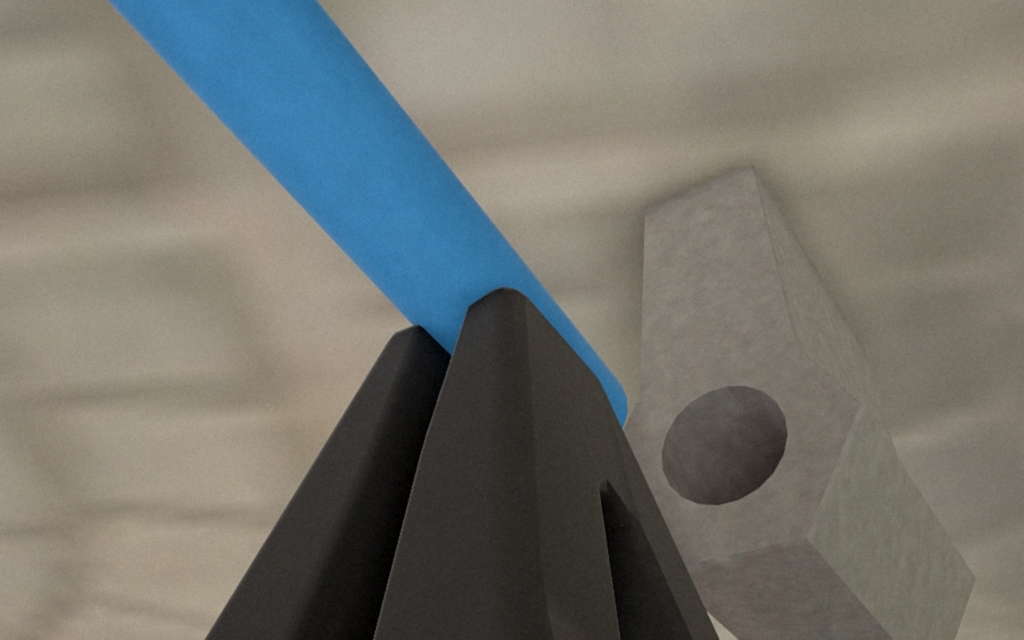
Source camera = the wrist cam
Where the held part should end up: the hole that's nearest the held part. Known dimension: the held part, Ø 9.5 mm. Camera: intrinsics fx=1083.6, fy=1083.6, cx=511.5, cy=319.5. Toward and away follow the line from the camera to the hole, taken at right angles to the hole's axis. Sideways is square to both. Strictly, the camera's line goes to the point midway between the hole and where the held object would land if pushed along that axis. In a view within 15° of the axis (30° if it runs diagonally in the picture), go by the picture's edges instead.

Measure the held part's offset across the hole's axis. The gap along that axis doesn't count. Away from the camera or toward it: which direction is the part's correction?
Away from the camera.

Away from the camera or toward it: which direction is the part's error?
Toward the camera.

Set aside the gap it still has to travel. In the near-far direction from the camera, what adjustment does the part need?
Move it farther from the camera.

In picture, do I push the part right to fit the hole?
Yes

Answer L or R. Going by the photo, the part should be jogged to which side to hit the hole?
R

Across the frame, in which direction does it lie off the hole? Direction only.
left

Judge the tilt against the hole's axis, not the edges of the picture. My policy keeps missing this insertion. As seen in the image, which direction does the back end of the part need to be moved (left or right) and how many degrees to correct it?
Left, 3 degrees

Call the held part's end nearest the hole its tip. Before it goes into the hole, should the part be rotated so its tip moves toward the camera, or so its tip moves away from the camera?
It should be rotated so its tip moves toward the camera.
